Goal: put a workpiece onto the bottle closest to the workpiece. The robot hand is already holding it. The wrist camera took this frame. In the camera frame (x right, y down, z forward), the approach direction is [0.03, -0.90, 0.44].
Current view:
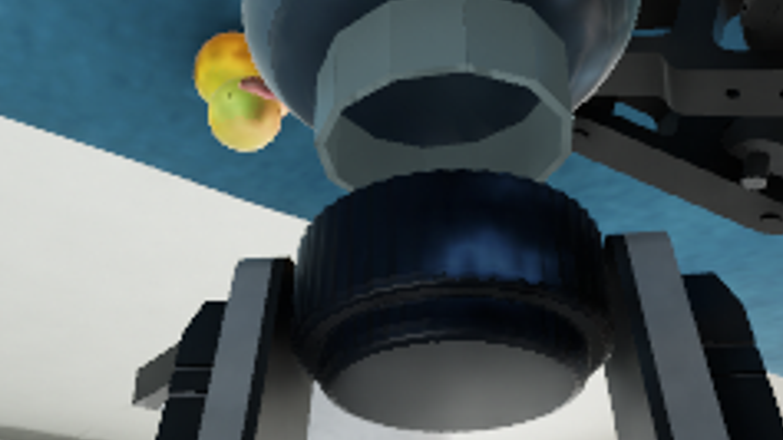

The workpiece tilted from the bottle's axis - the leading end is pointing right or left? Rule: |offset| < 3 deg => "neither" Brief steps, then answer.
Leading end at [445, 257]
20 mm back along its center line: [449, 391]
If it were straight, that would be at [451, 395]
The difference has a component of 1.3 px left
At about 7.89 px/mm, that's 1.3 / 7.89 = 0.2 mm
Its back end leans asin(0.2 / 20) = 1° that way, so its leading end points right
Answer: neither
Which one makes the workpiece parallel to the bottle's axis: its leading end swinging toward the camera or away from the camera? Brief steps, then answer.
If it were straight, the workpiece would be seen about 63° from end-on
It's seen about 59° from end-on
Its back end leans 63 - 59 = 4° toward the camera, so its leading end points away from the camera
Answer: toward
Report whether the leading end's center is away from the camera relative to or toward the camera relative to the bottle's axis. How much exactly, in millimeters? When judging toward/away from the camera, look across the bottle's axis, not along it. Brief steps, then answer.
Leading end at [445, 257], bottle at [441, 150]
Gap along the axis ≈ 13.4 mm
Pushed straight on, it lands at [442, 175]
Its miss has a component of 25.1 px away from the camera
Scale that way ≈ 3.91 px/mm
Offset = 25.1 / 3.91 = 6.4 mm
Answer: away, 6.4 mm
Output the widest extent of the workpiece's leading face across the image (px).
304 px
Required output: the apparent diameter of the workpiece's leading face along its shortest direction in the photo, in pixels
158 px
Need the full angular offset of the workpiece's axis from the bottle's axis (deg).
4 deg
